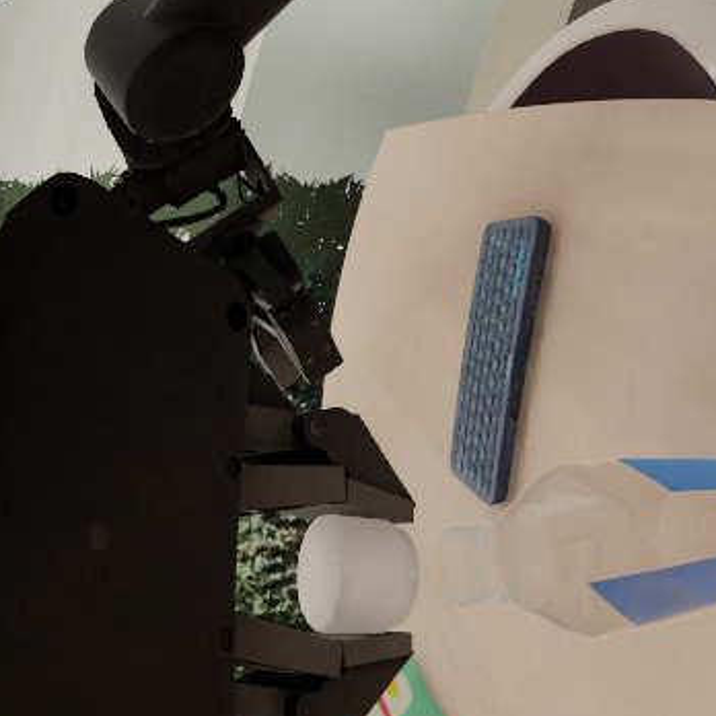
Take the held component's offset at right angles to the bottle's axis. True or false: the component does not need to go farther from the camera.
False
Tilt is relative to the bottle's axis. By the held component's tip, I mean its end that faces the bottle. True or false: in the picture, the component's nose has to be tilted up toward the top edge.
True
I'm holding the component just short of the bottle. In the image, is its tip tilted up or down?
Down
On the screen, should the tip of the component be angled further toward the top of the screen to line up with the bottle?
Yes
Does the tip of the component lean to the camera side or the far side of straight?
It leans to the far side, by 14°.
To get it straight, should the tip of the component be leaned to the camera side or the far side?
Lean it 14° to the camera side.
